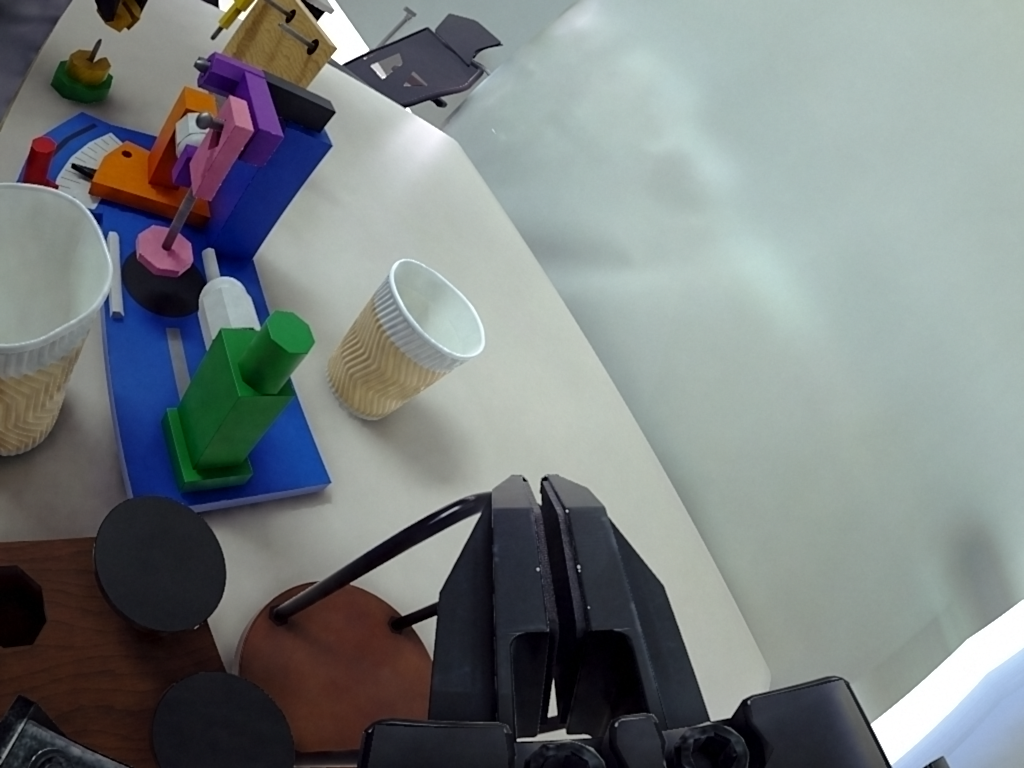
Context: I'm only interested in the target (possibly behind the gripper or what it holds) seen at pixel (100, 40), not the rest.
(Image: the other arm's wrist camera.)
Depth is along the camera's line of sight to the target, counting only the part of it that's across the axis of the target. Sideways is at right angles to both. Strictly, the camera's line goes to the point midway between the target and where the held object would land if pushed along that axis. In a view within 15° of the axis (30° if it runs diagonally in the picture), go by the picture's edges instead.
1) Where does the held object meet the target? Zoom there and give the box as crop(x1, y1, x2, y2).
crop(60, 0, 160, 100)
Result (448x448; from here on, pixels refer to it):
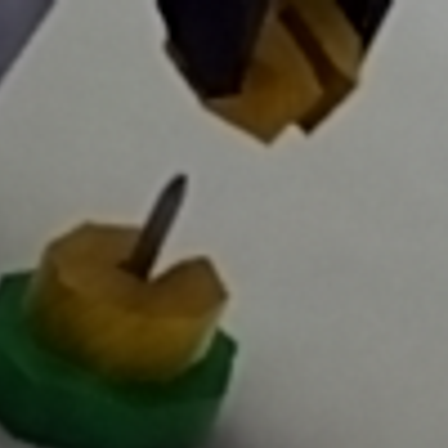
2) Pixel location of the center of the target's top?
(179, 180)
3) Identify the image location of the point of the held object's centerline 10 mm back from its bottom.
(277, 29)
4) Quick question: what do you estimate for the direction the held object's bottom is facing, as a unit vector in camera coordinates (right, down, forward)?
[-0.90, 0.40, 0.19]
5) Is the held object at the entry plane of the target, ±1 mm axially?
no
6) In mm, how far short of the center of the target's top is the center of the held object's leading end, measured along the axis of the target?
23.5 mm
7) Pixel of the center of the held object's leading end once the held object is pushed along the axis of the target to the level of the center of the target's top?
(180, 189)
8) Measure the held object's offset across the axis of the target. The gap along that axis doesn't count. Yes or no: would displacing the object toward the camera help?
No
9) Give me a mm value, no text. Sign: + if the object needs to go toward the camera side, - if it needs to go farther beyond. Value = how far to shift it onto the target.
-3.8
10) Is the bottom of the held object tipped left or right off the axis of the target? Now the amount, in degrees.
17.8 deg left
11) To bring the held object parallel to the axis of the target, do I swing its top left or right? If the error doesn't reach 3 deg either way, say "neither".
left
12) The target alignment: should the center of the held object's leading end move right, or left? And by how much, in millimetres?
1.0 mm left
